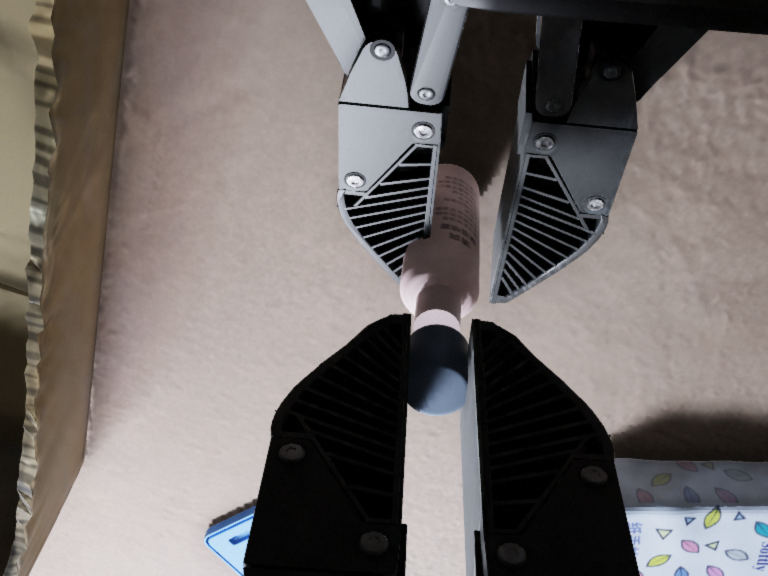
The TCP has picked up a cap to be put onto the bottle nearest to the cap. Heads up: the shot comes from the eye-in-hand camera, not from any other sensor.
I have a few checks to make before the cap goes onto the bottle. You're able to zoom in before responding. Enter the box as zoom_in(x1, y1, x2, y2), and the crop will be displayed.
zoom_in(320, 250, 520, 450)
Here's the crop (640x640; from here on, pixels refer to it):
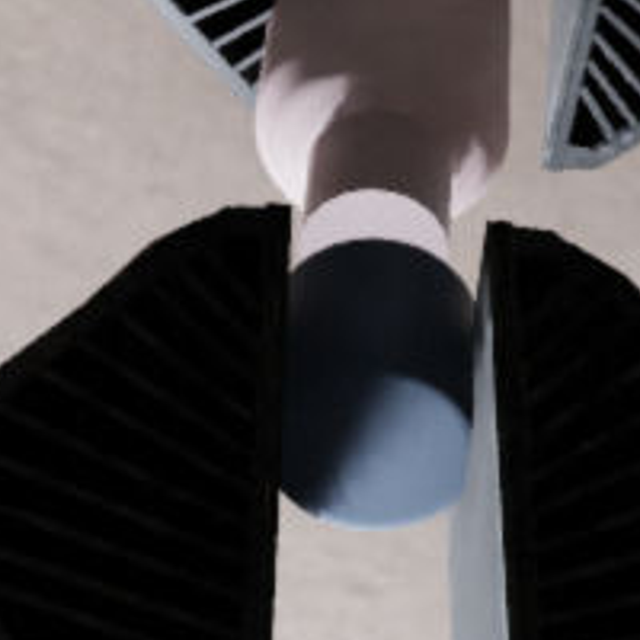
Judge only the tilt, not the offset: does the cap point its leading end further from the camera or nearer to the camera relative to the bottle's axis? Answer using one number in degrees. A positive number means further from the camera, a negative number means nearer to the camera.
1
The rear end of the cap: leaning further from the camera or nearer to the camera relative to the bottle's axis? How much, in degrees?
Nearer, 1°
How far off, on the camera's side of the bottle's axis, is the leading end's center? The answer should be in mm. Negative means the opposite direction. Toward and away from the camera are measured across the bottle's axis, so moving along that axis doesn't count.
3.8
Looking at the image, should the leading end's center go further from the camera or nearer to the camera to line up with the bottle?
Further
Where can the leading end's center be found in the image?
(373, 318)
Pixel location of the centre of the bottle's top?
(373, 251)
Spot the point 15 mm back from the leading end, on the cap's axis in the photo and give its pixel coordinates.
(372, 451)
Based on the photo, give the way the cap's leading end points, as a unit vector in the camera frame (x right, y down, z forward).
[0.05, -0.54, 0.84]
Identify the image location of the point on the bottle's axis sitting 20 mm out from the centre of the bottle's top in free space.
(363, 417)
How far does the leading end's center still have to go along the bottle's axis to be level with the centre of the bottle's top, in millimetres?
13.5 mm
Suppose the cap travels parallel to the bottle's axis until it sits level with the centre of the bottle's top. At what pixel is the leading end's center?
(379, 210)
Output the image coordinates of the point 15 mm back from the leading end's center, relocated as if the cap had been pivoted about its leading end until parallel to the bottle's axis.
(364, 453)
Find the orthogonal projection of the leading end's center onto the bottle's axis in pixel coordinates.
(366, 360)
